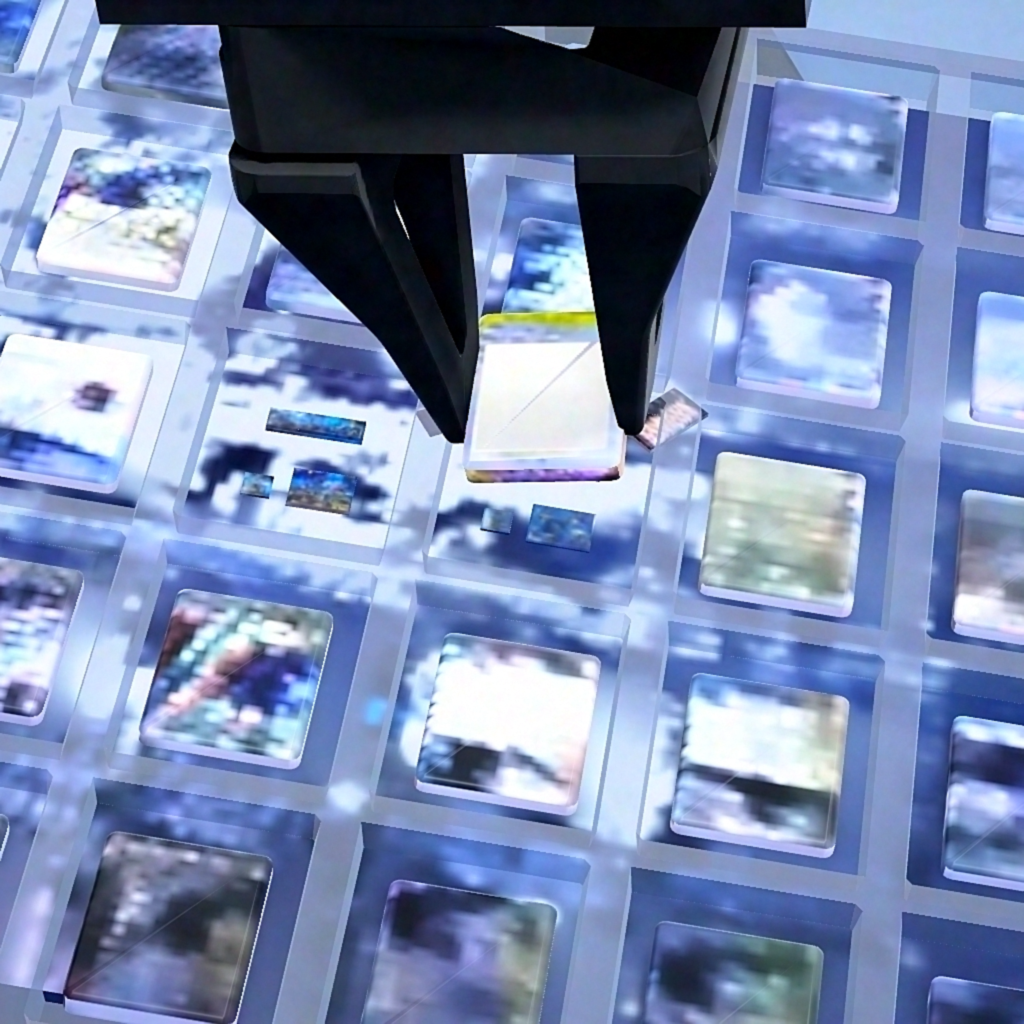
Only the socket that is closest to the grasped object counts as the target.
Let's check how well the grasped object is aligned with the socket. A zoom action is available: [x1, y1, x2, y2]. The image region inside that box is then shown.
[330, 240, 790, 700]
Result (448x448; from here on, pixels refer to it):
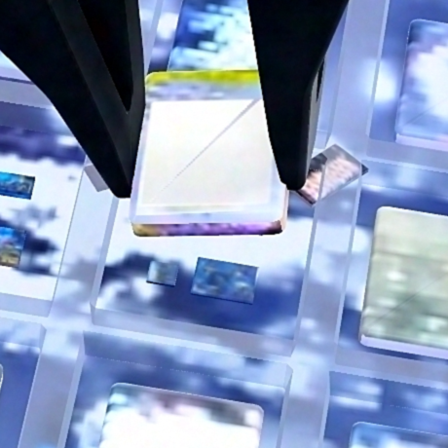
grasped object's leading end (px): [216, 161]
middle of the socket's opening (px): [211, 228]
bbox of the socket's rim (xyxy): [87, 121, 328, 341]
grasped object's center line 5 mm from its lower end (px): [212, 143]
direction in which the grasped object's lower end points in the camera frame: [0.15, 0.57, 0.81]
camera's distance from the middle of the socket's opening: 59.1 cm
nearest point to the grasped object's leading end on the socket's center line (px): [222, 141]
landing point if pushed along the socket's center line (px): [205, 247]
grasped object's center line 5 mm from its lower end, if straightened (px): [219, 140]
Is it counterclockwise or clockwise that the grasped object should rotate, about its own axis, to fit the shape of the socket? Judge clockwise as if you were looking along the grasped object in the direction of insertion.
clockwise
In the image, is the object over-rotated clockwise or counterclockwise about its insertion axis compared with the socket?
counterclockwise
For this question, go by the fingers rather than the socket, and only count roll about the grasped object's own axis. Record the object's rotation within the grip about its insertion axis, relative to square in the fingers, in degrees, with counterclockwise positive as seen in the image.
+2.7°
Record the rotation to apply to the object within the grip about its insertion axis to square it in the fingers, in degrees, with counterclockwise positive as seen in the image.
-2.7°
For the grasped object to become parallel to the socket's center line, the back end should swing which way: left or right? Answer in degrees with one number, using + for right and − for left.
+12.6
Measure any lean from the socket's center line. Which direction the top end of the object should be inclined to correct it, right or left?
It should be inclined to the right.
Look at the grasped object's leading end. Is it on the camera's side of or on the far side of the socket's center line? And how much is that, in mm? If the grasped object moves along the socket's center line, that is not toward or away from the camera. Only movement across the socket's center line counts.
camera's side, 4.9 mm
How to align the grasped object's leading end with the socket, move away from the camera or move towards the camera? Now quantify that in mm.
away, 4.9 mm
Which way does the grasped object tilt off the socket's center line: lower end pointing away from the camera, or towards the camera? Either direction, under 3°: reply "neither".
away
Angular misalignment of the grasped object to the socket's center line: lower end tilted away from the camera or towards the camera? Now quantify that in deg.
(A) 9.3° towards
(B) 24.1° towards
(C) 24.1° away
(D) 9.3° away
D
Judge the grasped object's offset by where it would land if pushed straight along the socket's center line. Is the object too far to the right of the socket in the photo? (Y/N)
N
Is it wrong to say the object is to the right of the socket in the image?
Yes
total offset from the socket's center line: 5.0 mm
